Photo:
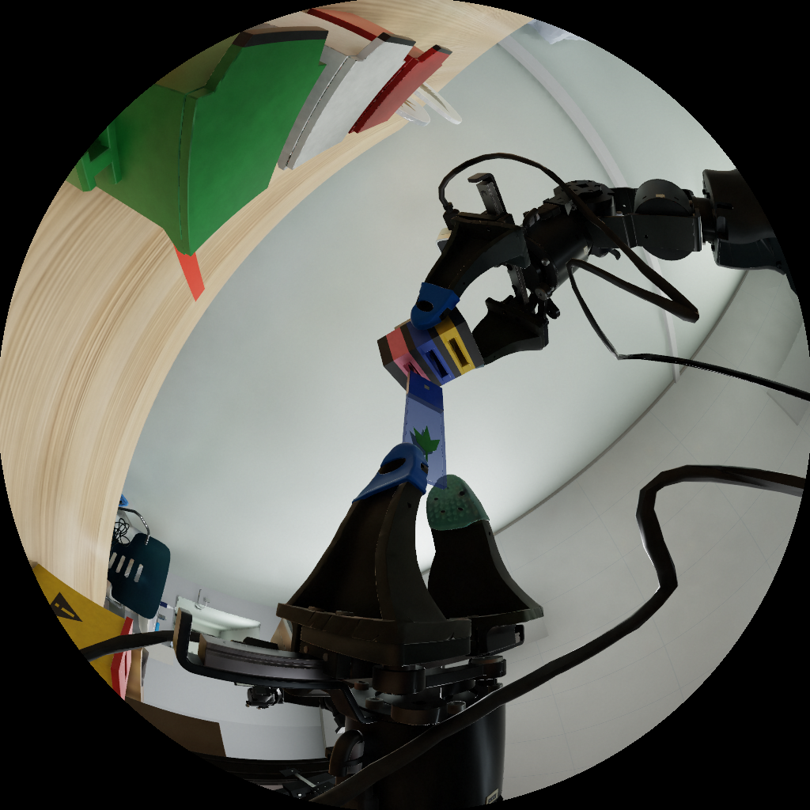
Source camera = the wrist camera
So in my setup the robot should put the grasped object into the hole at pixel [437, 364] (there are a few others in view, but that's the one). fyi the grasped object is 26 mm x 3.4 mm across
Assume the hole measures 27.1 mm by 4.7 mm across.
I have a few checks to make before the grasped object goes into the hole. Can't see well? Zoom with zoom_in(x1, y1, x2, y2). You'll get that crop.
zoom_in(360, 320, 540, 500)
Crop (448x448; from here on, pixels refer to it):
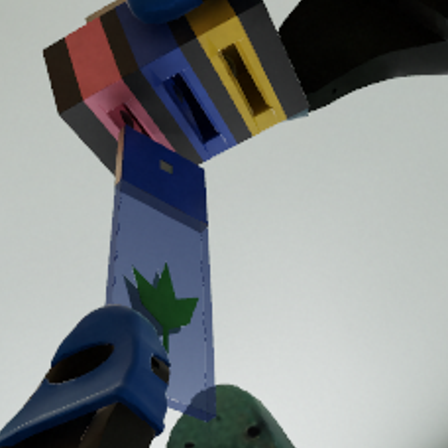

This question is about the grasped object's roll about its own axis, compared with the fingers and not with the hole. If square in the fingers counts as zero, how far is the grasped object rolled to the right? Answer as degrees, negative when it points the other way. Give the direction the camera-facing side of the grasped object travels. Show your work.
Across its leading end, its midline runs from [121, 127] to [201, 172]
Square in the fingers, that would run from [130, 120] to [193, 179]
So it's rolled about 14° to the left
Answer: -14

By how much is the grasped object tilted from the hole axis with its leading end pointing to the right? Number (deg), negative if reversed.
12

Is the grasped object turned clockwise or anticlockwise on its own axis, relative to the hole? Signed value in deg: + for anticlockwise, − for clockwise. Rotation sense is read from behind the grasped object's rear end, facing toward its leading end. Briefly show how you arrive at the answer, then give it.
Across its leading end, its midline runs from [121, 127] to [201, 172]
Matched to the hole, that would run from [140, 114] to [183, 184]
So it's rolled about 29° anticlockwise
Answer: 29

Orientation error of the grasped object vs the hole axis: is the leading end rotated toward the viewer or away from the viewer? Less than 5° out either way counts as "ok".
Away

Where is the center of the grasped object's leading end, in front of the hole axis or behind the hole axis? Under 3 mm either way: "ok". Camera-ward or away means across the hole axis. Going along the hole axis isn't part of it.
Behind

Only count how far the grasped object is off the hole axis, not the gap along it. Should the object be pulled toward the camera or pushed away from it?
pulled

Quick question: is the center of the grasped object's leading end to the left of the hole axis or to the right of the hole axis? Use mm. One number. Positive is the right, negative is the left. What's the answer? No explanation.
-11.5

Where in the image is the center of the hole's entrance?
[192, 109]

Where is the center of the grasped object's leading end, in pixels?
[162, 150]

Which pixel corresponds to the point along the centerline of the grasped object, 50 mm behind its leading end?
[161, 296]

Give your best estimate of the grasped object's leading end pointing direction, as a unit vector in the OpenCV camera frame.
[0.06, -0.68, 0.73]

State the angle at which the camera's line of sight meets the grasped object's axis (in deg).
38°

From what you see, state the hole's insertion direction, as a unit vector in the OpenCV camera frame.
[-0.22, -0.77, 0.60]

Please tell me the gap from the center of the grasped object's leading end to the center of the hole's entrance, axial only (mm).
5.5 mm

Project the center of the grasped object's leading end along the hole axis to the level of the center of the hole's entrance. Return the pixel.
[157, 136]

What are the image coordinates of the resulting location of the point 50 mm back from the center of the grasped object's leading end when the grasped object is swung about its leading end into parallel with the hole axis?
[221, 311]
